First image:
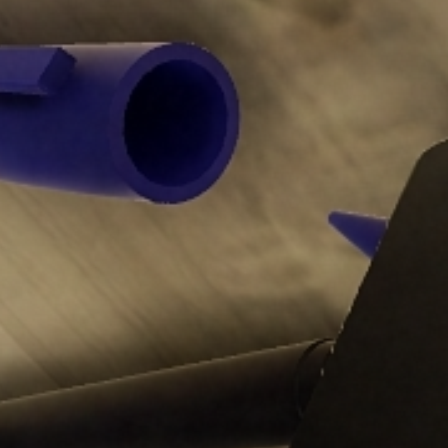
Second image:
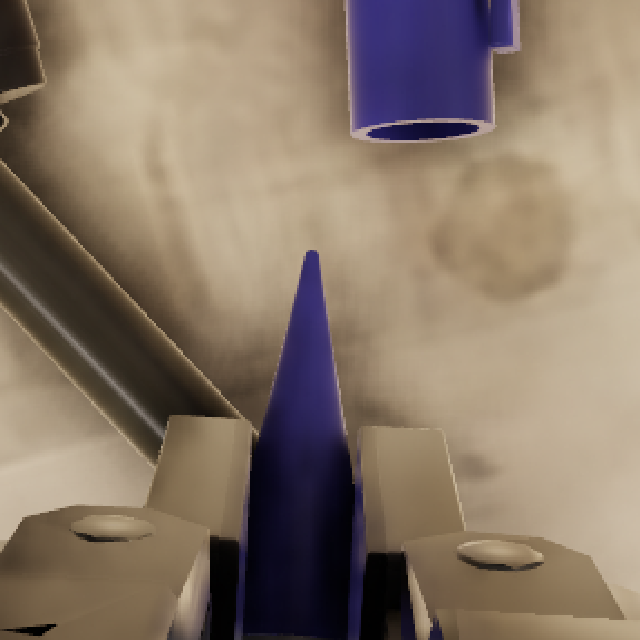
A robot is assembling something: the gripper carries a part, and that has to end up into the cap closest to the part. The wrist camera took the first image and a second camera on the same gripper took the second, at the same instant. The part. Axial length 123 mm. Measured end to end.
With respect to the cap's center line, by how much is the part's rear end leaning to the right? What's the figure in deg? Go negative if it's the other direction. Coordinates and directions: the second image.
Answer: -5
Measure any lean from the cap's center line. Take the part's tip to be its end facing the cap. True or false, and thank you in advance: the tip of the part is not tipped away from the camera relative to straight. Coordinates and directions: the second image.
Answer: False
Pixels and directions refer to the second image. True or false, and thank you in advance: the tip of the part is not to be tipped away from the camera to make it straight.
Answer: True
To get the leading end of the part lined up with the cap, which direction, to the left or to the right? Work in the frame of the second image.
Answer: right
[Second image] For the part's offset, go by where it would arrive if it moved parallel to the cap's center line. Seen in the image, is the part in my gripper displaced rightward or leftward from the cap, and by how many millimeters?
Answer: Leftward, 9.5 mm
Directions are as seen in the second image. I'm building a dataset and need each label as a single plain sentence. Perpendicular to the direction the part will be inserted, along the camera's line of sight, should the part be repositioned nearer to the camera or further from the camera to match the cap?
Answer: It should be repositioned nearer to the camera.
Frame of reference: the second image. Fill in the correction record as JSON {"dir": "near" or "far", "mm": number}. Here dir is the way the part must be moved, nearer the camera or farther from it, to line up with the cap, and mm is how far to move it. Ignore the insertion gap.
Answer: {"dir": "near", "mm": 0.7}
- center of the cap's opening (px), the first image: (178, 122)
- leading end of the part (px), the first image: (332, 217)
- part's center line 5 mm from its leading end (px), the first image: (377, 237)
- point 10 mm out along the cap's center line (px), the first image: (271, 127)
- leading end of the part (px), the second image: (312, 250)
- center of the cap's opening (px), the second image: (422, 131)
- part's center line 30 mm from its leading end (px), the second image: (294, 616)
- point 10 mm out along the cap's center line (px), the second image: (428, 252)
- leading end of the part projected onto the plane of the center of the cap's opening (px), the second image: (307, 138)
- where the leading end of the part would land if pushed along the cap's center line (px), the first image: (246, 206)
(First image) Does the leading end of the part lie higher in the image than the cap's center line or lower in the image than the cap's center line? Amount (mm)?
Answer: lower, 5.8 mm
